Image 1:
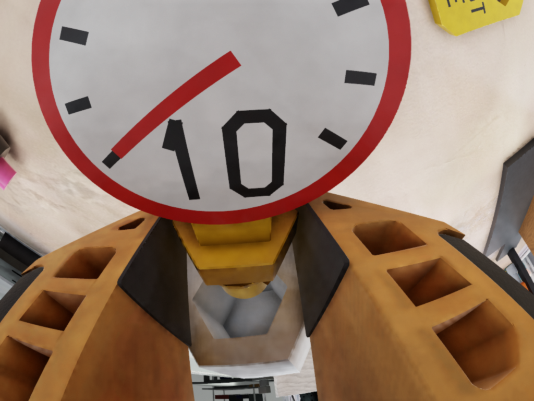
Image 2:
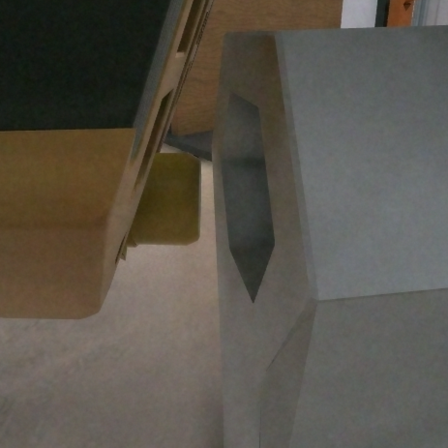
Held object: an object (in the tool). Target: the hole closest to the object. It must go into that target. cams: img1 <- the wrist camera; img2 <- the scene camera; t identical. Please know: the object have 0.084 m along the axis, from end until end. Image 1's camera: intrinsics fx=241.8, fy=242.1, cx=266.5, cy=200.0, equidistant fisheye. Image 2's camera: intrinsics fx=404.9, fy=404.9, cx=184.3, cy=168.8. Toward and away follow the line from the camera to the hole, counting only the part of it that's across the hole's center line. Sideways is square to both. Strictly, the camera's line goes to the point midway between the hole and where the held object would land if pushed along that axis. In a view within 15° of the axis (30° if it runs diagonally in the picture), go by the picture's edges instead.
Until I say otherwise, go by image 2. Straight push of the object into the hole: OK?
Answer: Not yet. Swing the object's tail end 5° down in the image and 9° toward the camera, pivoting on its leading end. Shift the object 4.6 mm toward the camera. Then slide it straight in.
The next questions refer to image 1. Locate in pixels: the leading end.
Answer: (244, 278)
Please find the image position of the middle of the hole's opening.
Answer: (237, 294)
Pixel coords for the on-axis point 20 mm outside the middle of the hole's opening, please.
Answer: (216, 264)
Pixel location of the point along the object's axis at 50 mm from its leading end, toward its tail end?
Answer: (221, 125)
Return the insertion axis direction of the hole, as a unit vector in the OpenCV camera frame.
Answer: [0.18, 0.70, 0.69]
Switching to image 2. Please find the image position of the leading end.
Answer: (200, 199)
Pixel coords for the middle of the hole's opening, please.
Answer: (241, 192)
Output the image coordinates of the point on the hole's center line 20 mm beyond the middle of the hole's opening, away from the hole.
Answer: (108, 201)
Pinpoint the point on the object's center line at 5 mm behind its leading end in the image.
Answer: (169, 198)
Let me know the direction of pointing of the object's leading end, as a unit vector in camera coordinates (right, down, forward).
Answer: [1.00, 0.02, -0.06]
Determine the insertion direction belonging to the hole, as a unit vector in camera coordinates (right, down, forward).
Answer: [0.99, -0.06, 0.09]
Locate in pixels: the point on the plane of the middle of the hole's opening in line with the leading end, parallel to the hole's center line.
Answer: (235, 196)
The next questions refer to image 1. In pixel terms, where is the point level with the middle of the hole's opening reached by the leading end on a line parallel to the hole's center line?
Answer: (249, 286)
